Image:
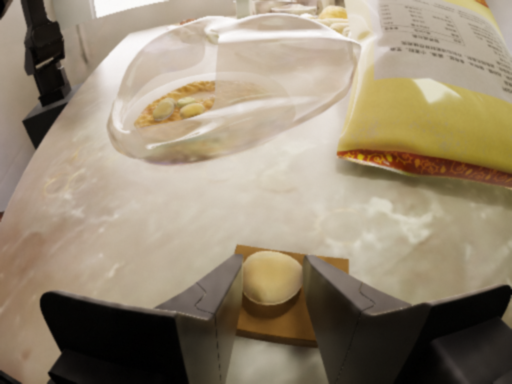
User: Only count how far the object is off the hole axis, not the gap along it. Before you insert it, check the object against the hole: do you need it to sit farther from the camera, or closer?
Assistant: Farther
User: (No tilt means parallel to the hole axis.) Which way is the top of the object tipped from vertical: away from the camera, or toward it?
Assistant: away
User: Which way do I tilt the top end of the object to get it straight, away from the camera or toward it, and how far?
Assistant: Toward the camera, 10 degrees
